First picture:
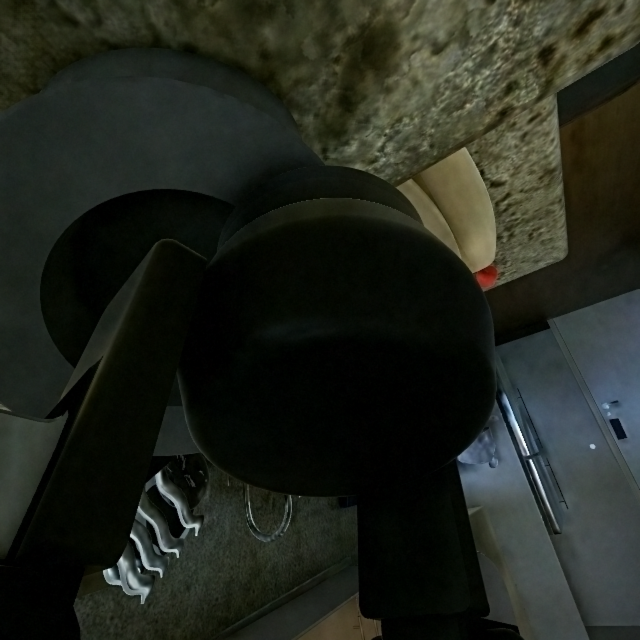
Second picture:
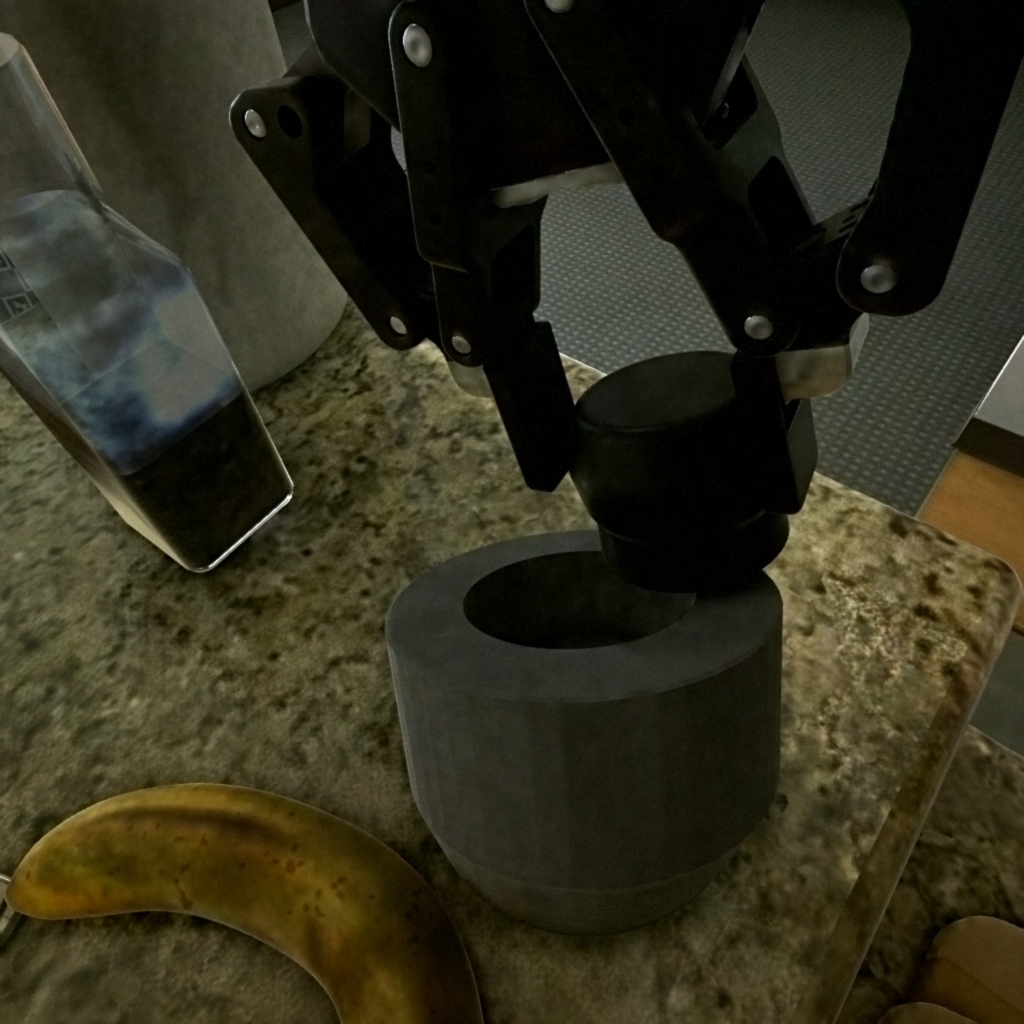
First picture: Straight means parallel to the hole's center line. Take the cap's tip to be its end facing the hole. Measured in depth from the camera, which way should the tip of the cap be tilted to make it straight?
Away from the camera
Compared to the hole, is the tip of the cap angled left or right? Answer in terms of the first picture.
Right.
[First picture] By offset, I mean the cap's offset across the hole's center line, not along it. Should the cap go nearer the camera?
No
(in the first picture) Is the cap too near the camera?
Yes
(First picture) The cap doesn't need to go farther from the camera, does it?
Yes, it does.
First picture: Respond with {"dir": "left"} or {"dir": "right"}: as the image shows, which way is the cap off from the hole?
{"dir": "right"}
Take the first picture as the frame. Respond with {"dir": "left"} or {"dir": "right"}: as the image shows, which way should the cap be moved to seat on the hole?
{"dir": "left"}
